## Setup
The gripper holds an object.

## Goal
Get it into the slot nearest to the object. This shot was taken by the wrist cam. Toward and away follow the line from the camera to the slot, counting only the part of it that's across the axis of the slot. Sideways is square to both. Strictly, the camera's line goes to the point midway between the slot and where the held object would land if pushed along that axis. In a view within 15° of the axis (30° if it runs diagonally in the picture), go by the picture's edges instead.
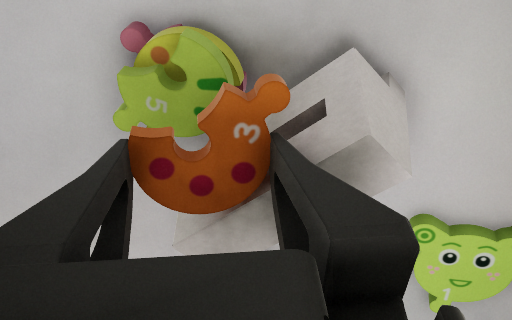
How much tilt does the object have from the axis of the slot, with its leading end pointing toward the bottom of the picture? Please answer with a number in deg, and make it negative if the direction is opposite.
10.4
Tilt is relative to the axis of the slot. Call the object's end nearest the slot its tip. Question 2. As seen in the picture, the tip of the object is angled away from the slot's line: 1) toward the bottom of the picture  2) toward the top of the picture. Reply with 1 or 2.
1
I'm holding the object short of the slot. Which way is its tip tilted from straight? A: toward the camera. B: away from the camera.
A
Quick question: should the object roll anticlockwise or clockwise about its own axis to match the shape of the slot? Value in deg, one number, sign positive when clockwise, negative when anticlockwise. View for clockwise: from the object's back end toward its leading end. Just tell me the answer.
17.8
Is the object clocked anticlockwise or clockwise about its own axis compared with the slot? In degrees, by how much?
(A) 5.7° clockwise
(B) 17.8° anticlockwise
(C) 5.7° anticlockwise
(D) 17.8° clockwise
B
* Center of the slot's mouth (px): (272, 139)
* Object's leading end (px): (242, 195)
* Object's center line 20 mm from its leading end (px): (208, 157)
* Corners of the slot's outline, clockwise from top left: (226, 160), (324, 97), (326, 115), (225, 178)
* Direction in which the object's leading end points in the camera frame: [0.58, 0.69, 0.43]
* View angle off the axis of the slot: 58.7°
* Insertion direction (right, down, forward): [0.67, 0.53, 0.52]
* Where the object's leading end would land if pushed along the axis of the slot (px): (244, 197)
